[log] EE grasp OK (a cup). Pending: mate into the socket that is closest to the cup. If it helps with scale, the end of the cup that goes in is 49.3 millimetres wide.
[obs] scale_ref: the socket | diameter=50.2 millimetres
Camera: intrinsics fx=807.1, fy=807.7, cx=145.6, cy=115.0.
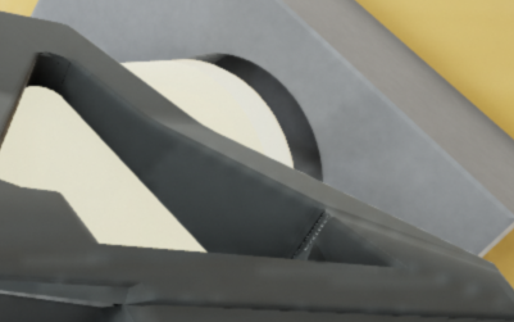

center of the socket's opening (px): (217, 169)
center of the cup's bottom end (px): (200, 174)
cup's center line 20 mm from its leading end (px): (133, 194)
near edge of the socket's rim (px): (315, 138)
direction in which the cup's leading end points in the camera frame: [0.67, -0.13, 0.73]
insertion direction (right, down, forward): [0.64, -0.13, 0.76]
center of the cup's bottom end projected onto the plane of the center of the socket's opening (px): (227, 166)
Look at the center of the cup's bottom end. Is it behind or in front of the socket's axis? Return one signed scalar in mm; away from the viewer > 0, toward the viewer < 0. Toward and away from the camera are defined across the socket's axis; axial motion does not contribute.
-3
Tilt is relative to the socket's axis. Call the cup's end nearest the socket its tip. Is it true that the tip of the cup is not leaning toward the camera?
No
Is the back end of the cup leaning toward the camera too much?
No
